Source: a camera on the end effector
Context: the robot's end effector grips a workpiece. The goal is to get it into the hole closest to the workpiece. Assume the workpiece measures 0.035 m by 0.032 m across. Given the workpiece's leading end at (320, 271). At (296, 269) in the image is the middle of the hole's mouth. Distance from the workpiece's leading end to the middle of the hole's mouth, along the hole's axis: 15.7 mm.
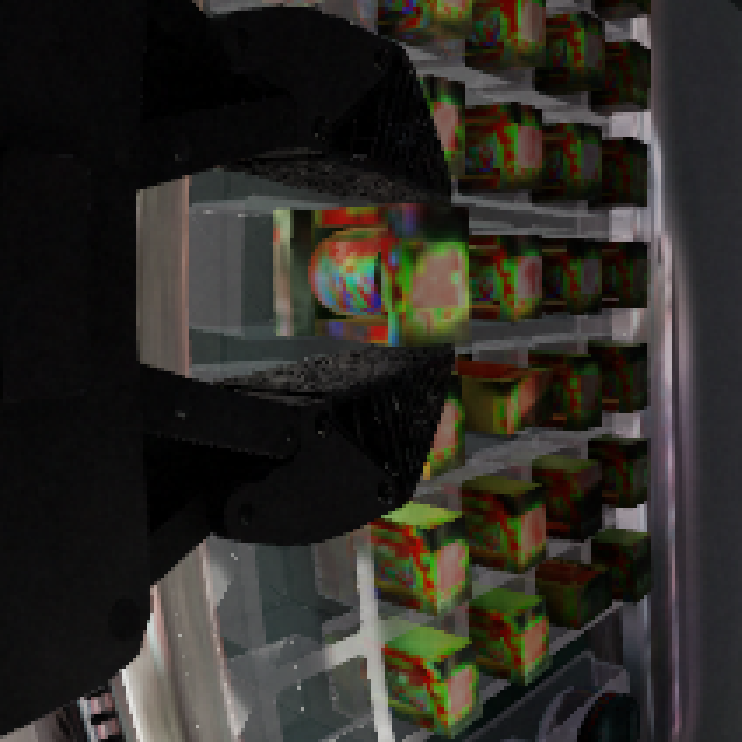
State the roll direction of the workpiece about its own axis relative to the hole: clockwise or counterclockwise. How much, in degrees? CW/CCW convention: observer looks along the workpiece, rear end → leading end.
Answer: counterclockwise, 2°

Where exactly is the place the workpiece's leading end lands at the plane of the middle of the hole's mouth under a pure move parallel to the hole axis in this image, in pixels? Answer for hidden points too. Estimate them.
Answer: (284, 270)

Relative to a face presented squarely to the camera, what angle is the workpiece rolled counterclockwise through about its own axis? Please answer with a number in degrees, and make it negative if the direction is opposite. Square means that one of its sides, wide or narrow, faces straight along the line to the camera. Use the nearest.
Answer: +2

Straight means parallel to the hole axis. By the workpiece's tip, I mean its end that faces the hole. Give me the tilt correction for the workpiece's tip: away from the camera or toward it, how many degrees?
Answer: Toward the camera, 11°

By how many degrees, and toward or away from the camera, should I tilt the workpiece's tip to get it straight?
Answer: 11 degrees, toward the camera.

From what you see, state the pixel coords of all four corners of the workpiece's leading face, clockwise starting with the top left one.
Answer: (272, 222), (365, 225), (366, 316), (273, 321)

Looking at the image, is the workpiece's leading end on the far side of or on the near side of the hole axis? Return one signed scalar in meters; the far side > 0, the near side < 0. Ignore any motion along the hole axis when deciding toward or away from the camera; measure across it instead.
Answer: -0.005

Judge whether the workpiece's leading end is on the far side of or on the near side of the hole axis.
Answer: near side
